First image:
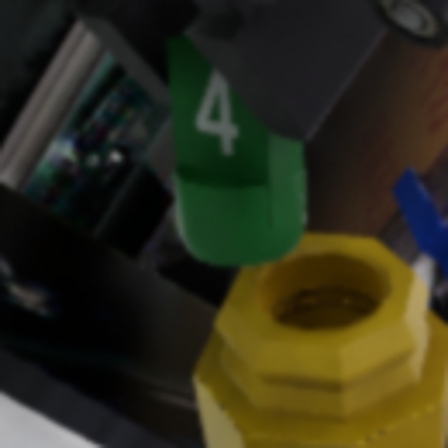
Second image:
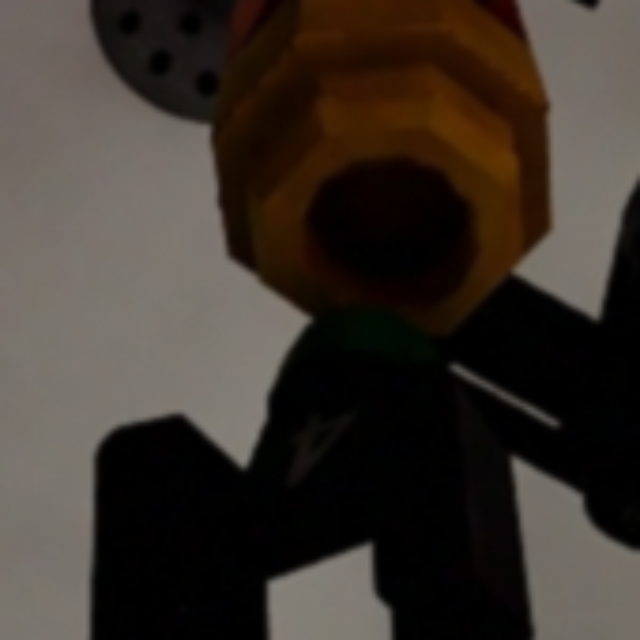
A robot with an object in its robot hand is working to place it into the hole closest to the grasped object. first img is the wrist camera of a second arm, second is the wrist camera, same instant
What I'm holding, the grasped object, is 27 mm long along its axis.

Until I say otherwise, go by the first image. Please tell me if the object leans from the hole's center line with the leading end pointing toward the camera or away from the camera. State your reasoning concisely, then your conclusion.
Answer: Leading end at (243, 244)
20 mm back along its center line: (234, 95)
If it were straight, that would be at (226, 106)
The difference has a component of 13.4 px away from the camera
At about 3.67 px/mm, that's 13.4 / 3.67 = 3.7 mm
Its rear end leans asin(3.7 / 20) = 11° that way, so its leading end points toward the camera
Answer: Toward
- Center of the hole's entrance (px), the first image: (321, 285)
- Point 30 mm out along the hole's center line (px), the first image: (307, 87)
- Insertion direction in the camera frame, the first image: [0.08, 0.80, 0.60]
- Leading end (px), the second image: (368, 371)
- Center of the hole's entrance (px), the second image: (386, 238)
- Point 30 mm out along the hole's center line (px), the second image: (394, 412)
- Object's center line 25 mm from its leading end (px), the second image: (326, 509)
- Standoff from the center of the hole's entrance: 9.4 mm
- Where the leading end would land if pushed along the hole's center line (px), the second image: (367, 320)
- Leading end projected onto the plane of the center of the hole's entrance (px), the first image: (250, 300)
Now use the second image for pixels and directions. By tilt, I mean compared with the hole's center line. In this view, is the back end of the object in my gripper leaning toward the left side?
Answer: Yes
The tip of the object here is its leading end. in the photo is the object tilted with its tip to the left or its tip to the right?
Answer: right
